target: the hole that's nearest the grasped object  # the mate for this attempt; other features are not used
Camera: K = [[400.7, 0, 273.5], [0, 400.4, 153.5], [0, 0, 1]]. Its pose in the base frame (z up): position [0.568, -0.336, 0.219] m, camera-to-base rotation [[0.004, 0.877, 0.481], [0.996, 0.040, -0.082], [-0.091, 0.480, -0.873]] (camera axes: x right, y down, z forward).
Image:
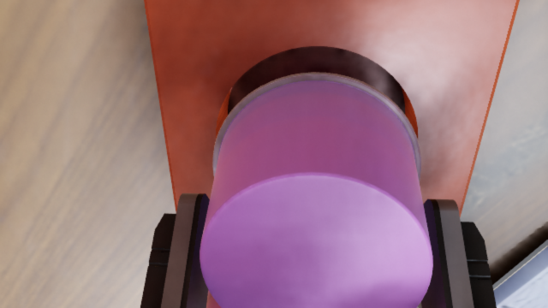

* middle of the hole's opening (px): (314, 146)
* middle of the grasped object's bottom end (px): (314, 170)
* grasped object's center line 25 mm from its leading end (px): (313, 209)
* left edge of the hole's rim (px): (216, 146)
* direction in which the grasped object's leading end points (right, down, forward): [0.10, -0.47, 0.88]
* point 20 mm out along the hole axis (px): (314, 173)
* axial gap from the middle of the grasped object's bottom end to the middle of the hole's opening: 11 mm
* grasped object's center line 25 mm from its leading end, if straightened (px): (313, 210)
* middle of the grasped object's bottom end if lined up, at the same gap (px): (314, 160)
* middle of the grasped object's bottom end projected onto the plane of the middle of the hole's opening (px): (314, 156)
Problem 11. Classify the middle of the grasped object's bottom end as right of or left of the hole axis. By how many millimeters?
0 mm
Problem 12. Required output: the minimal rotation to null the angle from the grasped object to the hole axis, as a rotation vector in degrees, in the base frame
[0, 1, 0]
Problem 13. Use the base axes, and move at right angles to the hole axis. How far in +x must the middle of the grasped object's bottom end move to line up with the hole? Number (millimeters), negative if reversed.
-4
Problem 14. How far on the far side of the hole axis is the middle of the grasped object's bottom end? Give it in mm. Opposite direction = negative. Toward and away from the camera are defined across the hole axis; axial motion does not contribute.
+4
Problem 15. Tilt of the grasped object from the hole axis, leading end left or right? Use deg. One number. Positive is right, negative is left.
0
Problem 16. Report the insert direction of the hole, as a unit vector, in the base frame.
[0.00, 0.00, -1.00]
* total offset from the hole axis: 4 mm
